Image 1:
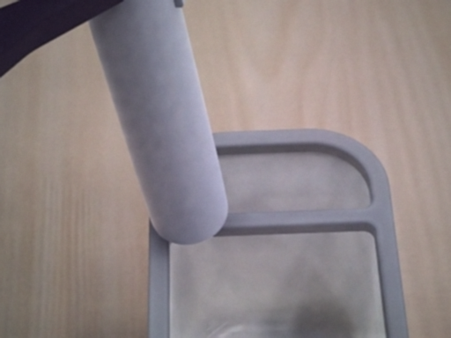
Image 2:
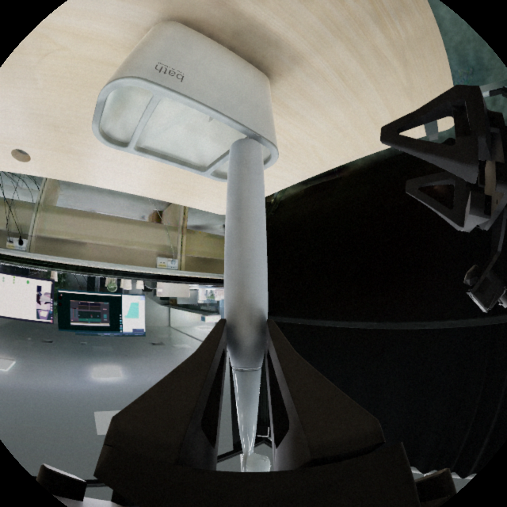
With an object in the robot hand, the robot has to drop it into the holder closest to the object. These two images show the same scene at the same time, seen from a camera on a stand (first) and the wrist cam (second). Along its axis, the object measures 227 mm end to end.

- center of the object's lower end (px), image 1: (190, 213)
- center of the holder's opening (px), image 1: (268, 176)
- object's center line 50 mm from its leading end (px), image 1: (164, 120)
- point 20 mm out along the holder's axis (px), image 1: (268, 136)
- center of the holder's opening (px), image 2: (242, 165)
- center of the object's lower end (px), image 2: (246, 148)
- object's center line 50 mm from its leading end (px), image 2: (245, 204)
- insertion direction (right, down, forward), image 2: [-0.01, -0.98, 0.18]
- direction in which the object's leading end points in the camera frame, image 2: [-0.01, -0.95, 0.31]
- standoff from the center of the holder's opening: 5 mm
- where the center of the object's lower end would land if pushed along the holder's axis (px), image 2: (246, 143)
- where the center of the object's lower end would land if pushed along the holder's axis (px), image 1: (190, 223)

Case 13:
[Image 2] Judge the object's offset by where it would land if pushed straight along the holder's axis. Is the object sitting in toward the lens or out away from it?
in

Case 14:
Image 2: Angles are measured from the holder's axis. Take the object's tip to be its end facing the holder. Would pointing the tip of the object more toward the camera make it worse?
No

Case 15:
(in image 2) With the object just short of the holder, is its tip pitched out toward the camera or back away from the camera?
Back away from the camera

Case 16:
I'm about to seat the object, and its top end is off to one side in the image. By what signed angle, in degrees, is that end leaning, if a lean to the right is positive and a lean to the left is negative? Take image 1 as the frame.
-5.7°

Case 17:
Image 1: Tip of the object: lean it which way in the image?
Left

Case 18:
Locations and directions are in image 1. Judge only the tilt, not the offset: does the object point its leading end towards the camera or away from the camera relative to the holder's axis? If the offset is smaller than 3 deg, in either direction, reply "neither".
away

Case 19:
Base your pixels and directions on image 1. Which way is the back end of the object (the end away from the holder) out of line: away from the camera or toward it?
Toward it
